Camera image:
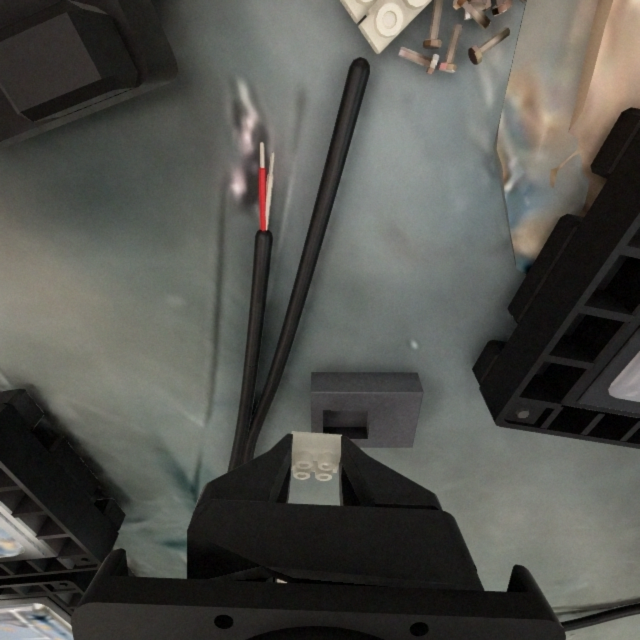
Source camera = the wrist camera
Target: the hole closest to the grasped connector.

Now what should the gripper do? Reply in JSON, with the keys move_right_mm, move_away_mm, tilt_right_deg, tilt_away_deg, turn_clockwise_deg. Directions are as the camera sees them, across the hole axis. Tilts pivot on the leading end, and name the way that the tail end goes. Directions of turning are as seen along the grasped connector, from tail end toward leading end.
{"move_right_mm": 16.4, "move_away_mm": 9.5, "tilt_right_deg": 1, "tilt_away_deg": -10, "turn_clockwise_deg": -7}

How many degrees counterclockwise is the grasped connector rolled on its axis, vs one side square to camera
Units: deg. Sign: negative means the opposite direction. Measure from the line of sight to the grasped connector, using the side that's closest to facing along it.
-5.7
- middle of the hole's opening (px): [346, 425]
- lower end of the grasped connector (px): [314, 442]
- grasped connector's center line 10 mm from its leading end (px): [314, 462]
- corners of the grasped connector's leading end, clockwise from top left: [291, 429], [342, 433], [335, 454], [289, 451]
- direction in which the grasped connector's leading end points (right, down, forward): [0.01, -0.69, 0.73]
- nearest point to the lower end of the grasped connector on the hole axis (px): [348, 454]
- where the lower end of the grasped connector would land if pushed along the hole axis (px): [315, 413]
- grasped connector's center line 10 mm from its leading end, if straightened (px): [314, 459]
